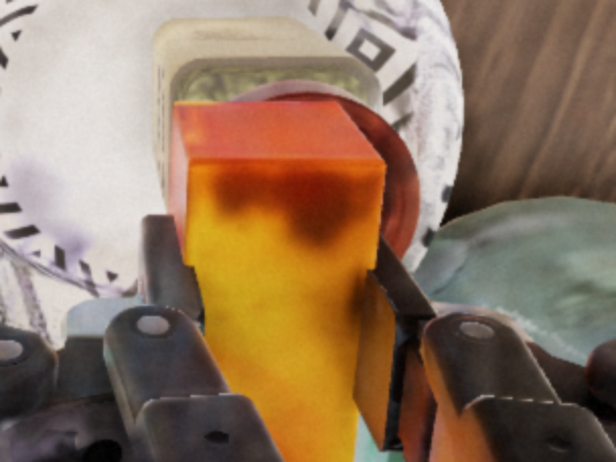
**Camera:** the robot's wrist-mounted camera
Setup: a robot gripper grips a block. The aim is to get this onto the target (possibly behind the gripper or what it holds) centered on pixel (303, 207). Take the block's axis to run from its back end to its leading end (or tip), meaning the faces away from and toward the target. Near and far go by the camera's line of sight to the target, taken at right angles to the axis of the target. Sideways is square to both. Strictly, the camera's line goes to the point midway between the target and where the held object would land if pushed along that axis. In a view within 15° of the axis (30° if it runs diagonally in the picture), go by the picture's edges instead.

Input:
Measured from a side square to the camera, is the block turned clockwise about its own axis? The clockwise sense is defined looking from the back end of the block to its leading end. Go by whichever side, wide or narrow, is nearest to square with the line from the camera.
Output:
Yes

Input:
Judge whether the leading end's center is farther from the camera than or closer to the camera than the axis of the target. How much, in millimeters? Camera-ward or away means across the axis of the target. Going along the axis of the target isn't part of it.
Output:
0 mm

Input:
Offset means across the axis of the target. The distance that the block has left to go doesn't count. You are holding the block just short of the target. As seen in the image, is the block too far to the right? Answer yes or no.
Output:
No

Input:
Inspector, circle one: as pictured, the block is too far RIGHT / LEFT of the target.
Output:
Left

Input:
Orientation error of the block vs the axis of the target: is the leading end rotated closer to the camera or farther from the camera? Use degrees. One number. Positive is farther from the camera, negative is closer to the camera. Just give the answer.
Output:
-5

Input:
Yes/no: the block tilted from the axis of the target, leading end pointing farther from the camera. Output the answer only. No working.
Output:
No

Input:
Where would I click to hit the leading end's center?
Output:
x=245, y=257

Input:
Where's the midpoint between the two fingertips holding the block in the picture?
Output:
x=251, y=263

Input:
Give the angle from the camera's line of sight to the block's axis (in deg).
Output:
28

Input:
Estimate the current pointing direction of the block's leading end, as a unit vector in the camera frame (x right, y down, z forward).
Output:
[-0.01, -0.32, 0.95]

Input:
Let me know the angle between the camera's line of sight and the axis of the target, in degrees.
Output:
22

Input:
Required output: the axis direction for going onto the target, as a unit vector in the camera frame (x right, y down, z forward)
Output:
[0.00, -0.23, 0.97]

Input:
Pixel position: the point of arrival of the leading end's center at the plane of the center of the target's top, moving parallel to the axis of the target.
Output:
x=239, y=241

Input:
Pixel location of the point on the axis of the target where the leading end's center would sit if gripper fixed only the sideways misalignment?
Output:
x=313, y=222

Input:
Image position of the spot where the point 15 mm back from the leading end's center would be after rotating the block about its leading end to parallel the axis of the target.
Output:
x=259, y=290
